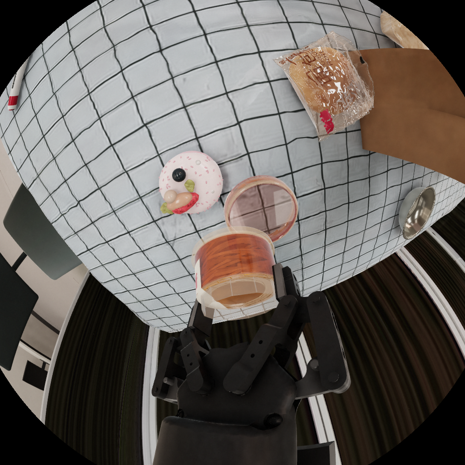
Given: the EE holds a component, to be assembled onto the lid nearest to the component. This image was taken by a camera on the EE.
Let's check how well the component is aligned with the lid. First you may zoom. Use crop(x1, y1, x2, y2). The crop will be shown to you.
crop(120, 150, 310, 340)
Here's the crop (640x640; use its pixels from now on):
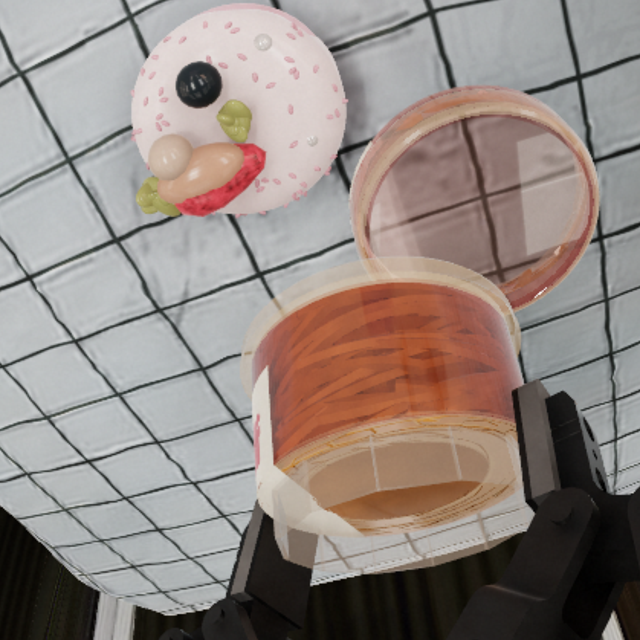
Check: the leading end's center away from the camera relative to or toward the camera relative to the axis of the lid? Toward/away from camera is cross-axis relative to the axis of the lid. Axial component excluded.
away
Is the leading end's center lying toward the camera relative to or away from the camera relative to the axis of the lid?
away
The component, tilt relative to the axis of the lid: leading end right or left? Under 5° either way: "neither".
neither
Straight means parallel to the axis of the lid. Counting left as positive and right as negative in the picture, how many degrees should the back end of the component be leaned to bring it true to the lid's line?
-2°
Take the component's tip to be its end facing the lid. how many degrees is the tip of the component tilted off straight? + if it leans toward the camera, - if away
+11°
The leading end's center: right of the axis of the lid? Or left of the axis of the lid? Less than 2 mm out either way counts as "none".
left
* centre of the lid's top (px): [484, 225]
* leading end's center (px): [379, 351]
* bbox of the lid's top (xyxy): [357, 106, 599, 324]
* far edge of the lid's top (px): [504, 317]
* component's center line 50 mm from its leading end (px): [405, 504]
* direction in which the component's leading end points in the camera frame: [-0.13, -0.73, 0.67]
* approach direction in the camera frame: [-0.12, -0.58, 0.81]
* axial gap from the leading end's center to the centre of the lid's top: 10.7 mm
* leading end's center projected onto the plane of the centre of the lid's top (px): [375, 328]
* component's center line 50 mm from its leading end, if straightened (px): [404, 486]
